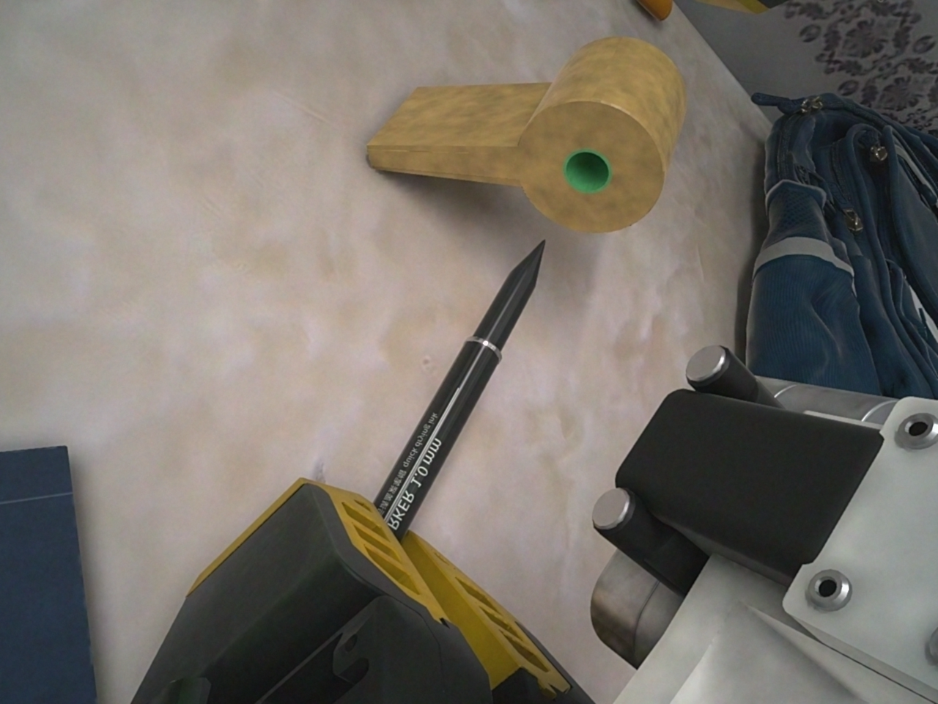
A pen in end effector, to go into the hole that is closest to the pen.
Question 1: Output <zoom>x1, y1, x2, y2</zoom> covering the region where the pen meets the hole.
<zoom>410, 80, 660, 330</zoom>
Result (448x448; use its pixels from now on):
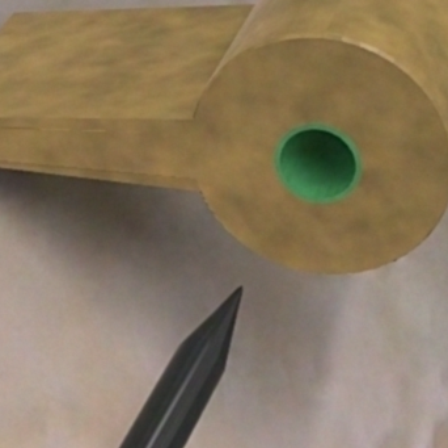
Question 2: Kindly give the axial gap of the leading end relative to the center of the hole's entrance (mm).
28
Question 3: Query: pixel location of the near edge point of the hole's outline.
(332, 132)
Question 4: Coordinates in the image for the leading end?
(242, 285)
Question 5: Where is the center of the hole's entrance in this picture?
(317, 164)
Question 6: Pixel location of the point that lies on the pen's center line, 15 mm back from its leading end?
(203, 355)
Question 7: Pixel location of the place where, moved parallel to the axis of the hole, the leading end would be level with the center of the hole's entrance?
(286, 192)
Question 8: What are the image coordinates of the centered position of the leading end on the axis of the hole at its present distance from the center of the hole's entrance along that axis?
(274, 258)
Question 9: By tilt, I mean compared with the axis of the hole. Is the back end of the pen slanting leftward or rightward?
It slants leftward.
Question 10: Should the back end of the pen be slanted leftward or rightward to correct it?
It should be slanted rightward.
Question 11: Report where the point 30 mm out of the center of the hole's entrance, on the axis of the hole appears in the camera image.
(271, 265)
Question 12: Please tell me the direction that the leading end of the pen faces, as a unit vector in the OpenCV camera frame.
[0.45, -0.79, 0.42]
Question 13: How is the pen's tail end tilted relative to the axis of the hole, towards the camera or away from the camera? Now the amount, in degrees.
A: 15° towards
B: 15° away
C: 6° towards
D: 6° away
B
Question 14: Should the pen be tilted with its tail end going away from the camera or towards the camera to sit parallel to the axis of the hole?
Towards
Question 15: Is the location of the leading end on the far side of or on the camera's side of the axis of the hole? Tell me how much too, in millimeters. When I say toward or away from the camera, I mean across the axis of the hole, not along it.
8 mm to the far side
